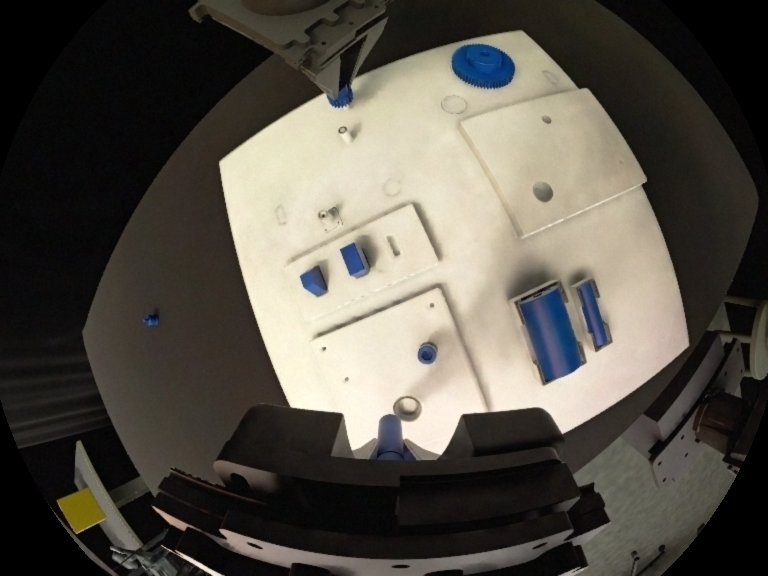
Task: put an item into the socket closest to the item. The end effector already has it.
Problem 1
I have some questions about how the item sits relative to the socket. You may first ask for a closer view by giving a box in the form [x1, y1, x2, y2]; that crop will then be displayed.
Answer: [350, 380, 450, 480]
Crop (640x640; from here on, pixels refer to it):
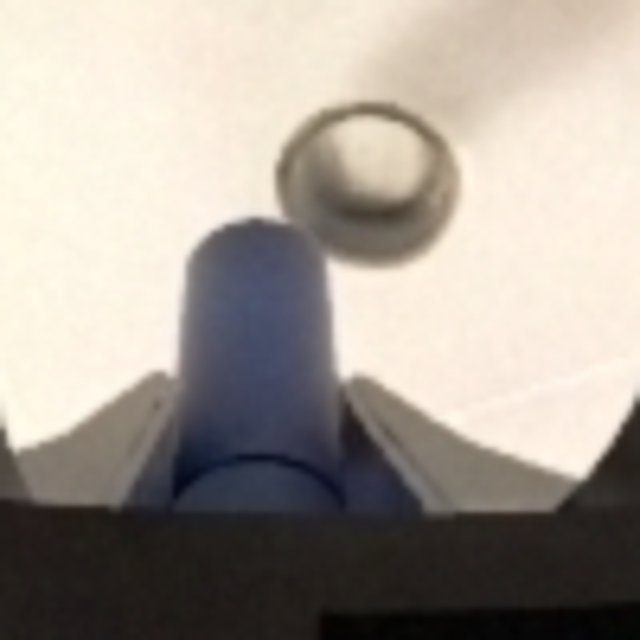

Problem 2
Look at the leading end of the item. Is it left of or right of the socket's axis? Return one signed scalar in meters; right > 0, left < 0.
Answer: -0.0085

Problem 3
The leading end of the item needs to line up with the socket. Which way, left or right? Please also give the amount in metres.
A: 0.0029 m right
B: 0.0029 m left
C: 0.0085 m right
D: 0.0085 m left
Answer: C

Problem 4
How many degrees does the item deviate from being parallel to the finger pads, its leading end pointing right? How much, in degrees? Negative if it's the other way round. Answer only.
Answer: 0

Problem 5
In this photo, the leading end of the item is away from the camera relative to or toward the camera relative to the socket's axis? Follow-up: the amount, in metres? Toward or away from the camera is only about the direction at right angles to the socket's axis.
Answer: Away, 0.0042 m

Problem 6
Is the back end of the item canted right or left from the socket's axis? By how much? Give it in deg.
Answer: Right, 10°
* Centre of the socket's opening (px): (369, 188)
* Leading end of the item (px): (256, 280)
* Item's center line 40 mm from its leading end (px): (257, 475)
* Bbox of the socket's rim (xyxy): [292, 117, 446, 256]
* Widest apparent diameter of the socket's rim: 155 px
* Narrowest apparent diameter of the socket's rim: 138 px
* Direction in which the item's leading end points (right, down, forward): [0.02, 0.03, 1.00]
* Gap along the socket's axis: 0.0239 m
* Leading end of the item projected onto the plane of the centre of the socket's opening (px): (290, 195)
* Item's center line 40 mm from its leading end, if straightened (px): (176, 468)
